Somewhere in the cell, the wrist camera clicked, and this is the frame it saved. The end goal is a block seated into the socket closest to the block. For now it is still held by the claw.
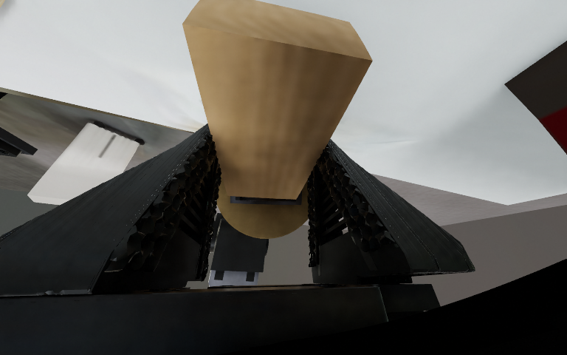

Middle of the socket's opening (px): x=266, y=182
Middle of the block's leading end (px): x=263, y=180
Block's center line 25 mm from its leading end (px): x=266, y=161
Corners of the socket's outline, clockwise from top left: x=237, y=163, x=297, y=164, x=296, y=201, x=234, y=200
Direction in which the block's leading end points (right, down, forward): [-0.16, 0.52, 0.84]
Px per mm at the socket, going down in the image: 1.1
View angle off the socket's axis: 11 deg
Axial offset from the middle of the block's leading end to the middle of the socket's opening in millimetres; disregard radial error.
Hard to tell when looking along the axis: about 2 to 18 mm. A look from the side would settle it.
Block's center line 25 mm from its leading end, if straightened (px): x=256, y=176
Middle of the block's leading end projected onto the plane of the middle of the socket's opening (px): x=266, y=182
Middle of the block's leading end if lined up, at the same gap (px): x=263, y=180
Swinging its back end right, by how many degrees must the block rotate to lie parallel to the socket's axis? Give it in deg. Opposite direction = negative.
-13
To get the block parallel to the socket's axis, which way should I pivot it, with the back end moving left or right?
Left
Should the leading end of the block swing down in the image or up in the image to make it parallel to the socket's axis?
Up
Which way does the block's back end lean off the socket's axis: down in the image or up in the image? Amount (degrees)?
24 deg up
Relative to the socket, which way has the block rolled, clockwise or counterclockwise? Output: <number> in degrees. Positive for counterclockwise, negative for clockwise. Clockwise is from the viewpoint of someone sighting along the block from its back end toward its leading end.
1
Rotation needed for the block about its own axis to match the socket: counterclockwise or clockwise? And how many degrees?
1 deg clockwise
